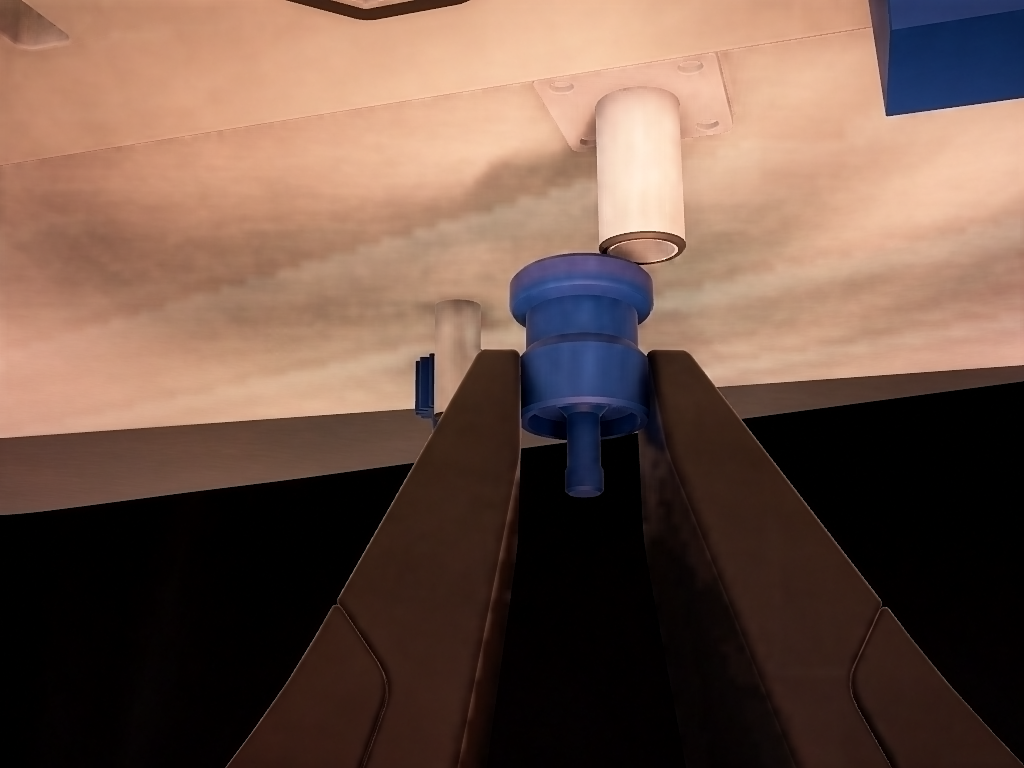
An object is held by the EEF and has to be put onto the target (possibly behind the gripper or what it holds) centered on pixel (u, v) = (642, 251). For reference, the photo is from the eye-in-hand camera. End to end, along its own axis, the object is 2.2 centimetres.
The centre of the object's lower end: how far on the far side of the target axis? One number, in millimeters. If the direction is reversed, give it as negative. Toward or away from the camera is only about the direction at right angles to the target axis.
4.1
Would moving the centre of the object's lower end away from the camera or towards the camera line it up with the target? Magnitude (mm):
4.1 mm towards
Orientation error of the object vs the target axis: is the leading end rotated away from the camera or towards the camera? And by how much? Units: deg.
6.5 degrees away
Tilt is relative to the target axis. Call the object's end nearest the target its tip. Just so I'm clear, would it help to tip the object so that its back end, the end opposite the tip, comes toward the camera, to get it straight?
No
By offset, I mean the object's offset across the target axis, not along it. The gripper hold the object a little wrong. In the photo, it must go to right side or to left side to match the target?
Right side
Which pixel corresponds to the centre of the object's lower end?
[580, 282]
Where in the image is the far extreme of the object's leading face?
[583, 310]
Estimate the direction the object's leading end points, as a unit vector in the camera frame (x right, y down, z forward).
[0.00, -0.94, 0.33]
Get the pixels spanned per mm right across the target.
10.4
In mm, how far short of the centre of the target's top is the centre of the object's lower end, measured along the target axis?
1.5 mm
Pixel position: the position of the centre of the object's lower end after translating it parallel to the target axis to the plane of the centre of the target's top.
[580, 268]
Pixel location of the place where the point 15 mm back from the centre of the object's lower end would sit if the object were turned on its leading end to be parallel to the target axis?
[584, 428]
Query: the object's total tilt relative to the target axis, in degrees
6.5
